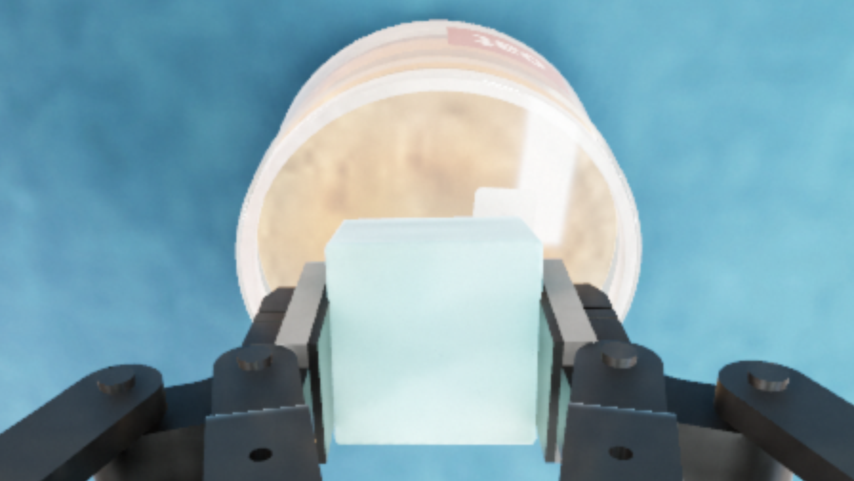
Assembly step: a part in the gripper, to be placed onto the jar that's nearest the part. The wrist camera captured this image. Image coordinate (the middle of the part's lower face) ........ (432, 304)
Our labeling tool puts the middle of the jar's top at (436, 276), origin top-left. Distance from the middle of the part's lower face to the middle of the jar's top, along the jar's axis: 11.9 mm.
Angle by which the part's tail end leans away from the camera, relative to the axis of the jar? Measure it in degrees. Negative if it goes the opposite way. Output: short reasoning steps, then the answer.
Leading end at (432, 304)
30 mm back along its center line: (434, 346)
If it were straight, that would be at (434, 394)
The difference has a component of 43.4 px toward the camera
At about 4.64 px/mm, that's 43.4 / 4.64 = 9.4 mm
Its tail end leans asin(9.4 / 30) = 18° that way, so its leading end points away from the camera
=> -18

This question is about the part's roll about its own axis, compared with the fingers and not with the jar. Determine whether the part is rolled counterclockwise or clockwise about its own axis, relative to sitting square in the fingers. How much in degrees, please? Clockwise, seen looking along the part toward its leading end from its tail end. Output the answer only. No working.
0°

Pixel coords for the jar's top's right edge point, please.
(641, 271)

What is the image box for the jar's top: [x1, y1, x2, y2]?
[236, 73, 640, 430]

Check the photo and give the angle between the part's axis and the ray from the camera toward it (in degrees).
14

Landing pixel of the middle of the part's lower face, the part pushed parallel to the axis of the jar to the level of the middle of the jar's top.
(432, 276)
